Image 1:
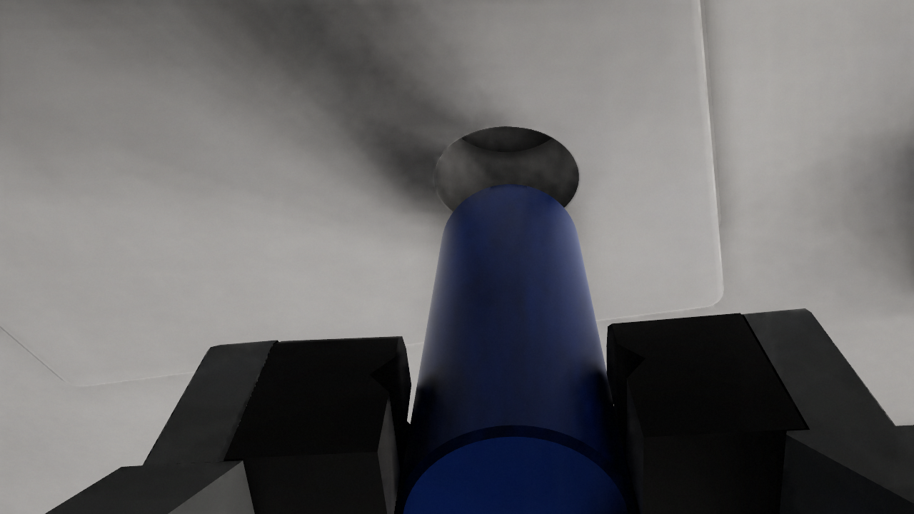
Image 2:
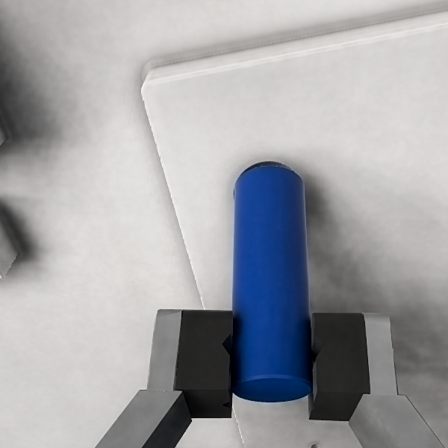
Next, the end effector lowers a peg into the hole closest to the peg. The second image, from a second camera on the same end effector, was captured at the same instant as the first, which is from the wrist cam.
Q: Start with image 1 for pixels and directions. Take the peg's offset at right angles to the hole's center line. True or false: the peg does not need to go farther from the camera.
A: True
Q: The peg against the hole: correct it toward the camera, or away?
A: toward the camera
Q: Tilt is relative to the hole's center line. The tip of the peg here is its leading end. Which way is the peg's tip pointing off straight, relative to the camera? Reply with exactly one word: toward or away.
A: away
